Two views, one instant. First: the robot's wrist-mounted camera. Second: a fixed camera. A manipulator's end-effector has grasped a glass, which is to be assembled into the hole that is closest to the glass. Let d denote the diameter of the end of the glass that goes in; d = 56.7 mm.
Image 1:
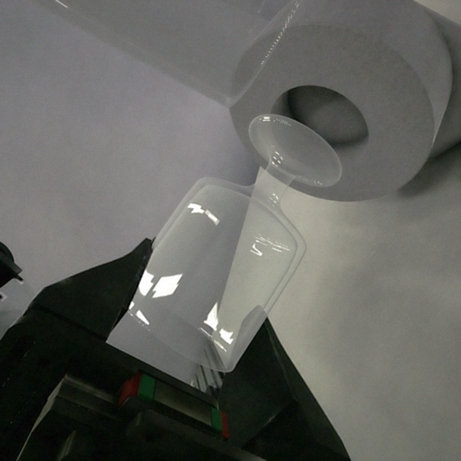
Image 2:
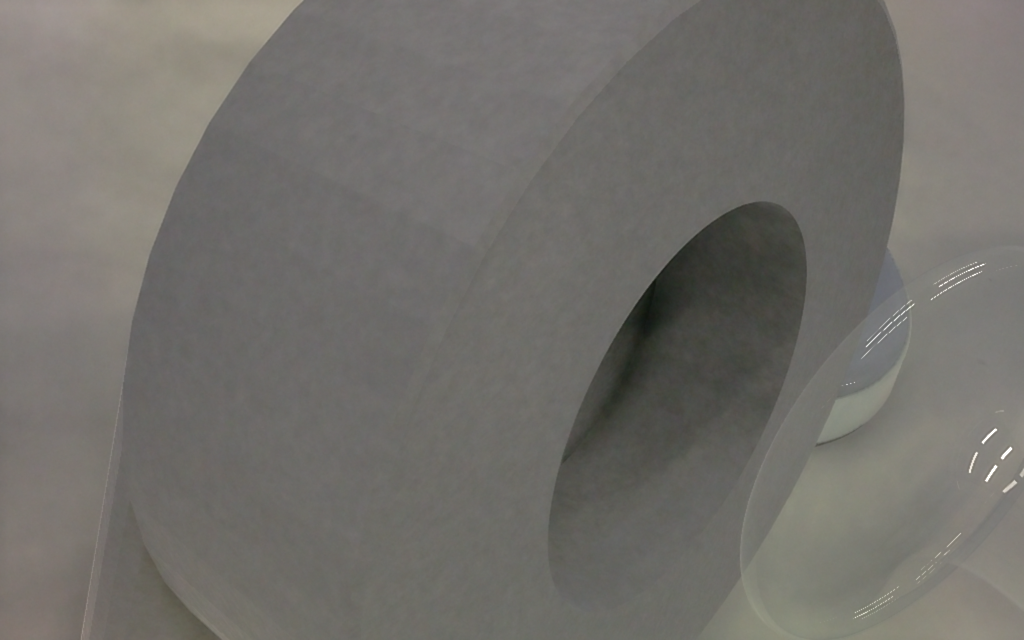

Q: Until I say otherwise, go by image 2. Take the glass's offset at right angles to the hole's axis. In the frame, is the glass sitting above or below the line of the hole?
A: Above
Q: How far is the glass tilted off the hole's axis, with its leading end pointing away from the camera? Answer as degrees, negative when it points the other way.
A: 14
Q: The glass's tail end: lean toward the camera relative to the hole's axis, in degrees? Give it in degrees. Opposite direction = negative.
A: 14
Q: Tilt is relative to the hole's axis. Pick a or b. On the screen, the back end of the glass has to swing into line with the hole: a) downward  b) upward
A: b
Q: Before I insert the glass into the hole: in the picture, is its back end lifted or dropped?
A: Dropped
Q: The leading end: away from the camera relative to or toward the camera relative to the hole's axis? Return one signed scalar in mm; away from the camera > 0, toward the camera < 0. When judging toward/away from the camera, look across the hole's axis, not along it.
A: 3
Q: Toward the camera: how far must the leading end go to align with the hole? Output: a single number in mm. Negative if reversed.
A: 3
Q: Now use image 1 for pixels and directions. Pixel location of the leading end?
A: (295, 149)
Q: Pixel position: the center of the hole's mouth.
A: (315, 132)
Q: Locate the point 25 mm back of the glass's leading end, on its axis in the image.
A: (271, 186)
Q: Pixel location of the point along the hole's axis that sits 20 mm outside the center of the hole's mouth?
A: (302, 154)
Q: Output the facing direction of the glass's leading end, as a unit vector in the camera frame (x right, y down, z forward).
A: [0.55, -0.82, 0.12]
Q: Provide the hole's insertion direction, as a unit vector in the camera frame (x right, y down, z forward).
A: [0.50, -0.77, 0.40]
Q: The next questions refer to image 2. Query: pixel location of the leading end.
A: (904, 445)
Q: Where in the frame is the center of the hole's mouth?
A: (691, 413)
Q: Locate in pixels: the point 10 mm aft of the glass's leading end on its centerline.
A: (970, 490)
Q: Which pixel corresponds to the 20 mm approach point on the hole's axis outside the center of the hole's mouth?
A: (823, 481)
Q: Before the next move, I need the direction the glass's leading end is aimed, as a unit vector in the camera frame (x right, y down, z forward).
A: [-0.53, -0.46, 0.72]
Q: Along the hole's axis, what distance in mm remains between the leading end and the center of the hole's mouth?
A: 26 mm
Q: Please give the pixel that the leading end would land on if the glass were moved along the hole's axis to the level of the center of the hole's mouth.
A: (725, 361)
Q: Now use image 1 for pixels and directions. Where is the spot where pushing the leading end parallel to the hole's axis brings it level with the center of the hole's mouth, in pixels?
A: (314, 119)
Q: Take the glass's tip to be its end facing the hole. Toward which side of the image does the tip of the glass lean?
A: Right
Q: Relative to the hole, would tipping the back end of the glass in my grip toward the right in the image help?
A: Yes
